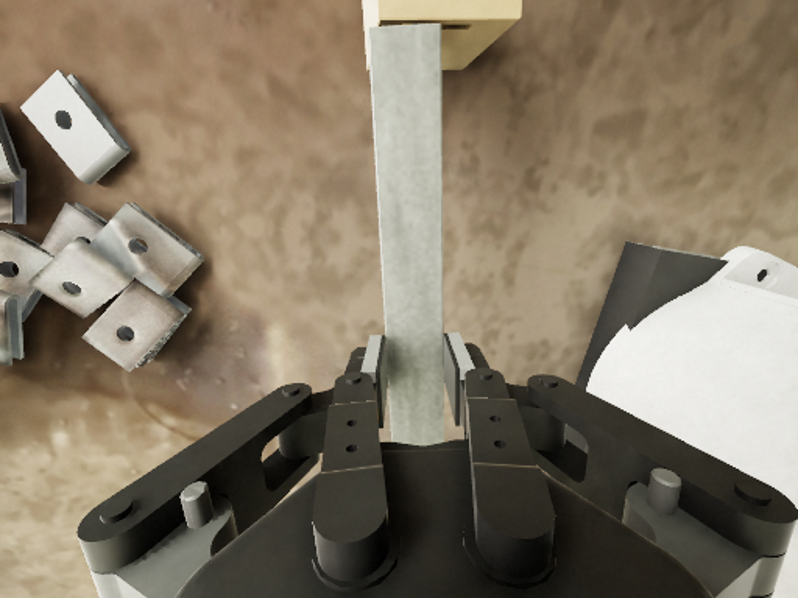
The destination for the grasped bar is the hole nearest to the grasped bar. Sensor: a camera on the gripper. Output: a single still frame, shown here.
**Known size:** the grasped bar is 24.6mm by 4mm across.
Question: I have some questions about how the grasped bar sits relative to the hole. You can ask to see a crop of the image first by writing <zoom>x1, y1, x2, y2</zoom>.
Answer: <zoom>280, 10, 590, 320</zoom>
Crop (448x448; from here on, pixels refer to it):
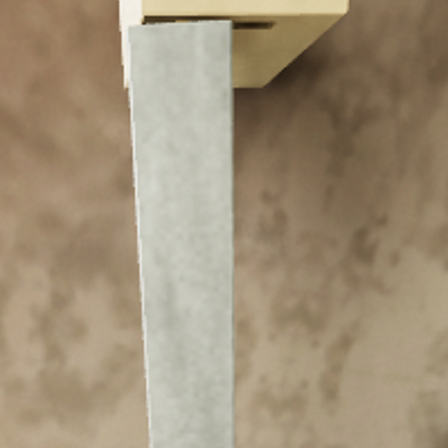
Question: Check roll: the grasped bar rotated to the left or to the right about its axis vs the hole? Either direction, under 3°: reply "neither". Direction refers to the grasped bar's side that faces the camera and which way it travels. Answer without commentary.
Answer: left
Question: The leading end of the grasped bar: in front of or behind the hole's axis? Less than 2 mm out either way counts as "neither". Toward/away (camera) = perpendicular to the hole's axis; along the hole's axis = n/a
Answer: in front
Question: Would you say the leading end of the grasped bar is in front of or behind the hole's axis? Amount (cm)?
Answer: 0.75 cm in front
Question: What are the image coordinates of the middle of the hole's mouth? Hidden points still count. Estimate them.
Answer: (224, 25)
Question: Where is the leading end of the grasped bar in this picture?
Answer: (178, 25)
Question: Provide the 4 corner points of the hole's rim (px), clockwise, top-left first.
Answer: (174, 22), (277, 21), (271, 28), (171, 29)
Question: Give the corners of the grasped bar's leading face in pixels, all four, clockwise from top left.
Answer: (125, 24), (232, 18), (230, 25), (126, 31)
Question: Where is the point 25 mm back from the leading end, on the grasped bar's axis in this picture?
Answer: (182, 144)
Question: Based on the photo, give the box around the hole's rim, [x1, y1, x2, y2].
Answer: [171, 21, 277, 29]
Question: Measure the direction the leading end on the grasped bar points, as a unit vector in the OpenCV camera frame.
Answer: [-0.04, -0.95, -0.30]
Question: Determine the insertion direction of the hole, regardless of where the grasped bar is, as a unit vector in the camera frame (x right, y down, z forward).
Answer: [-0.05, -0.94, -0.33]
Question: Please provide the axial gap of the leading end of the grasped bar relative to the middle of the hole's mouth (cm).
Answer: 0.15
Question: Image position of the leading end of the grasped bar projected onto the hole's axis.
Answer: (224, 32)
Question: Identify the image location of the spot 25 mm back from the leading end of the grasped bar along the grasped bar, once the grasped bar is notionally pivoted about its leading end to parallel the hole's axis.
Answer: (183, 144)
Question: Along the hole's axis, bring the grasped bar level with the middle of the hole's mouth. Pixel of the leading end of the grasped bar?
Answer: (178, 17)
